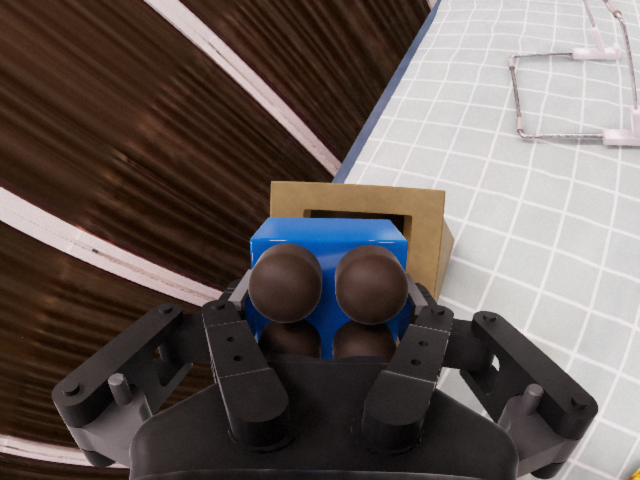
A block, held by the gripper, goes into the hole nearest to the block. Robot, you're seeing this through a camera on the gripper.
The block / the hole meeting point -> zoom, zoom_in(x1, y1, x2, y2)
zoom_in(170, 150, 460, 440)
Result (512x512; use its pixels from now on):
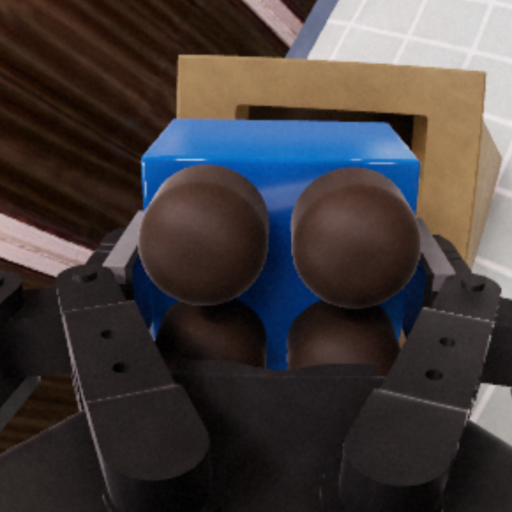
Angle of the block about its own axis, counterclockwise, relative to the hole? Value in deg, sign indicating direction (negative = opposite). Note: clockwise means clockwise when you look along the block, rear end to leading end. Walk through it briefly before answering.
Across its leading end, its midline runs from [175, 220] to [382, 223]
Matched to the hole, that would run from [175, 218] to [382, 226]
So it's rolled about 1° counterclockwise
=> 1
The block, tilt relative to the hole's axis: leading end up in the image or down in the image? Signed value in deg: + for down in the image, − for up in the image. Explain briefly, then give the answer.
Leading end at [278, 222]
50 mm back along its center line: [278, 312]
If it were straight, that would be at [257, 288]
The difference has a component of 23.7 px down in the image
At about 4.27 px/mm, that's 23.7 / 4.27 = 5.6 mm
Its rear end leans asin(5.6 / 50) = 6° that way, so its leading end points up in the image
=> -6
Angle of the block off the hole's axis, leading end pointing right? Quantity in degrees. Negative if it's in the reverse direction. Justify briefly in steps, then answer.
Leading end at [278, 222]
50 mm back along its center line: [278, 312]
If it were straight, that would be at [257, 288]
The difference has a component of 20.8 px right
At about 4.7 px/mm, that's 20.8 / 4.7 = 4.4 mm
Its rear end leans asin(4.4 / 50) = 5° that way, so its leading end points left
=> -5
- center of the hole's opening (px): [326, 204]
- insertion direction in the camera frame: [0.11, -0.17, 0.98]
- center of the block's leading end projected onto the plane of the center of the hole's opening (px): [285, 203]
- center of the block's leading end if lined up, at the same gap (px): [325, 223]
